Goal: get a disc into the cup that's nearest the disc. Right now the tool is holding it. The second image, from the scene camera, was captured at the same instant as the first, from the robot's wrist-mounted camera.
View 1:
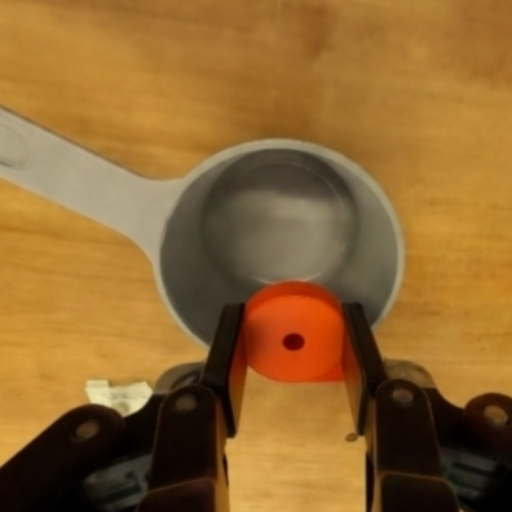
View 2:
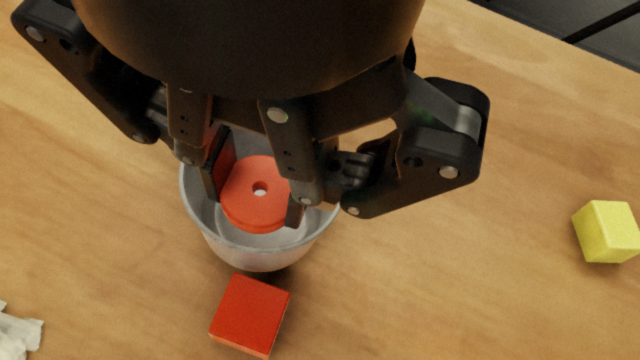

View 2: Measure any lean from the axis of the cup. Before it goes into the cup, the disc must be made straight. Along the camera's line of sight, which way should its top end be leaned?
Away from the camera
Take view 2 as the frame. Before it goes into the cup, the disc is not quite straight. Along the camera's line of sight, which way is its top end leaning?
Toward the camera
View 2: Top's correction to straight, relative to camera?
3° away from the camera.
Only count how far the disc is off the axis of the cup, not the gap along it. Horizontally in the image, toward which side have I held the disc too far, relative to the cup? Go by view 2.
The left.
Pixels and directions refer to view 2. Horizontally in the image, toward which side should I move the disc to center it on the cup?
The right.
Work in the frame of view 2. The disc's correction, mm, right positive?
1.4 mm
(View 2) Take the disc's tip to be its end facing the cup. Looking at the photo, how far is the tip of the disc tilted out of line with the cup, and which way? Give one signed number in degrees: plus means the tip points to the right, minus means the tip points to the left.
2°
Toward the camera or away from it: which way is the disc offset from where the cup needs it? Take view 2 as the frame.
Toward
